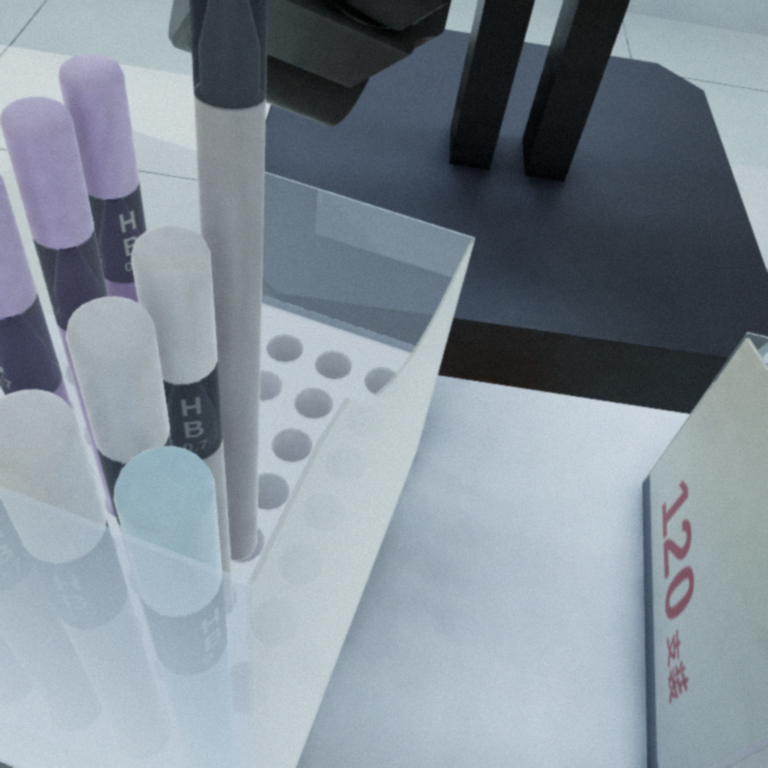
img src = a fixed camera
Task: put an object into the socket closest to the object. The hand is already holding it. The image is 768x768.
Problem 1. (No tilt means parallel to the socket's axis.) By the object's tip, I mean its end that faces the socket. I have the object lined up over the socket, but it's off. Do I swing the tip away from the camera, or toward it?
Away from the camera.
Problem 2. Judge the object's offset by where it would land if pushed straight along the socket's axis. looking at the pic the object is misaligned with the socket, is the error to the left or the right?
to the left
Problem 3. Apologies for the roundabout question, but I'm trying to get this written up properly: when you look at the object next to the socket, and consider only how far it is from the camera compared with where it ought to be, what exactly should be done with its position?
Move it farther from the camera
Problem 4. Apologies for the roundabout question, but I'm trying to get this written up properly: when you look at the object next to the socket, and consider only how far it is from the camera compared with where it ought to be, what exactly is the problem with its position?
It's too close to the camera
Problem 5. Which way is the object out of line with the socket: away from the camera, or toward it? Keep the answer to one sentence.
It is out of line toward the camera.
